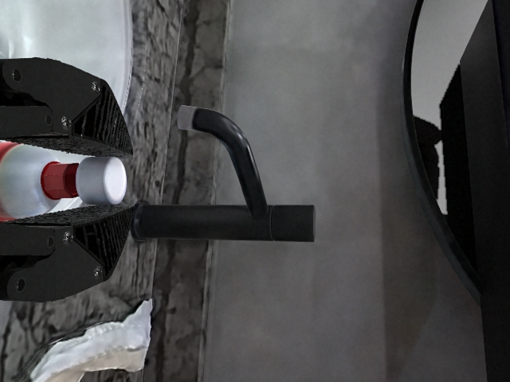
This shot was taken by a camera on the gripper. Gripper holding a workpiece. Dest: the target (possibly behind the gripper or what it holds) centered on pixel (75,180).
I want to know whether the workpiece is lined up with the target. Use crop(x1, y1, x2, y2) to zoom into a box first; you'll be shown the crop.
crop(30, 130, 130, 230)
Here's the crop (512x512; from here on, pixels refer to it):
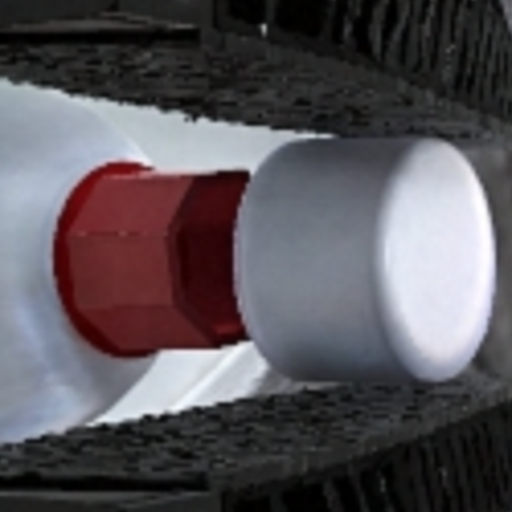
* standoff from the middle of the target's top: 10.0 mm
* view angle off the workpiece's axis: 61°
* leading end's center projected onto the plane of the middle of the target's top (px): (204, 263)
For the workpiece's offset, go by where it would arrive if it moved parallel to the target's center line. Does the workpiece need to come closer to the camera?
No.
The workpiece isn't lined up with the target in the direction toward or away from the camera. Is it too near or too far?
Too near
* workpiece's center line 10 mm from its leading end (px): (398, 261)
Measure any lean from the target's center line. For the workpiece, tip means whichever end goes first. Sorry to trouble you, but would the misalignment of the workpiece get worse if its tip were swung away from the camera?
No
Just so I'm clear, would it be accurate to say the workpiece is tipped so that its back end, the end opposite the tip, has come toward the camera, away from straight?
No
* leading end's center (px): (295, 261)
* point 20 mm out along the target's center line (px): (414, 254)
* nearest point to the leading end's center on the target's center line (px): (321, 256)
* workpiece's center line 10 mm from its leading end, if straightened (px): (389, 259)
